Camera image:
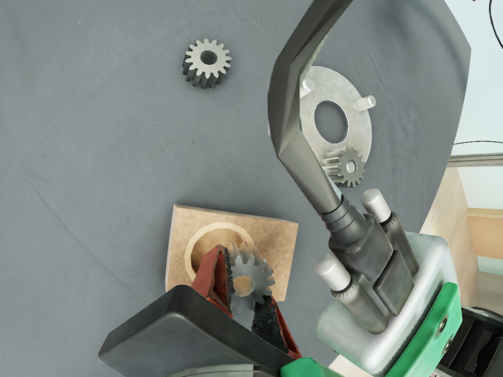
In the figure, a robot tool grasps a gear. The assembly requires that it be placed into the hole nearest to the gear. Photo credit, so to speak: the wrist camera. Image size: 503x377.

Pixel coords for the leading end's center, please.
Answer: [236, 268]
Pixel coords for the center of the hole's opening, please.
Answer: [221, 258]
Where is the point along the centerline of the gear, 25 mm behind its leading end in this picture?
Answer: [242, 286]
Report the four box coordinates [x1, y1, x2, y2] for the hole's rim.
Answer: [190, 228, 251, 286]
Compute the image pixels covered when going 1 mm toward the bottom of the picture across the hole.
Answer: 1.2
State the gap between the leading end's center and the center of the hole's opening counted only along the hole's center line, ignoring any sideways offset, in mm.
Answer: 16.3 mm
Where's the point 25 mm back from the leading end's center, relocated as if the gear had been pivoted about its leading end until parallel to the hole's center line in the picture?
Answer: [248, 280]
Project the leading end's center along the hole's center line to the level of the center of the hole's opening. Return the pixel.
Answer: [229, 261]
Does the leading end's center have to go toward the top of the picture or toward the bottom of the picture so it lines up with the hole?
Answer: up
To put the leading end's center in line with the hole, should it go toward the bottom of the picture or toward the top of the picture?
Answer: up
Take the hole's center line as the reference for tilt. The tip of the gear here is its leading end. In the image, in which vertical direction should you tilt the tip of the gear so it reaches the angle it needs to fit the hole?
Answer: Down
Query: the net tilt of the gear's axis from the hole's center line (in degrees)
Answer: 12 degrees
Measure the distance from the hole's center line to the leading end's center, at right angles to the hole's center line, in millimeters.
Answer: 7.1 mm
